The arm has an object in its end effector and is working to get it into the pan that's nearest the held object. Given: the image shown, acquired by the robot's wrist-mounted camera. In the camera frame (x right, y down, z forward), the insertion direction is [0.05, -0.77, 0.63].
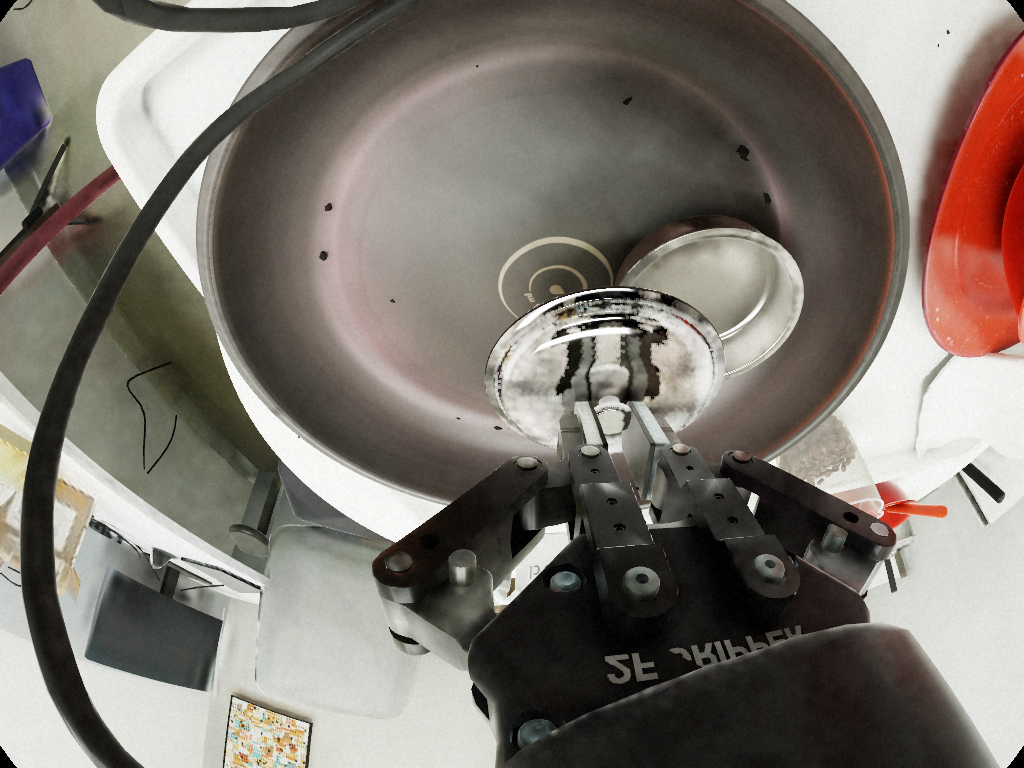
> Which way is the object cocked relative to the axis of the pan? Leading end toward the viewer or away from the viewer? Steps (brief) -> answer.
If it were straight, the object would be seen about 51° from end-on
It's seen about 49° from end-on
Its tail end leans 51 - 49 = 2° toward the viewer, so its leading end points away from the viewer
=> away
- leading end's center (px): [607, 385]
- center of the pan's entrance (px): [559, 376]
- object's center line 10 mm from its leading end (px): [609, 404]
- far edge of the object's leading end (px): [606, 450]
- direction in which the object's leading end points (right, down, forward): [0.05, -0.75, 0.66]

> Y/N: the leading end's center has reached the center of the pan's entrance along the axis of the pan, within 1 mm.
no
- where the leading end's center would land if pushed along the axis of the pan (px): [605, 373]
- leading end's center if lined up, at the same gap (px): [559, 388]
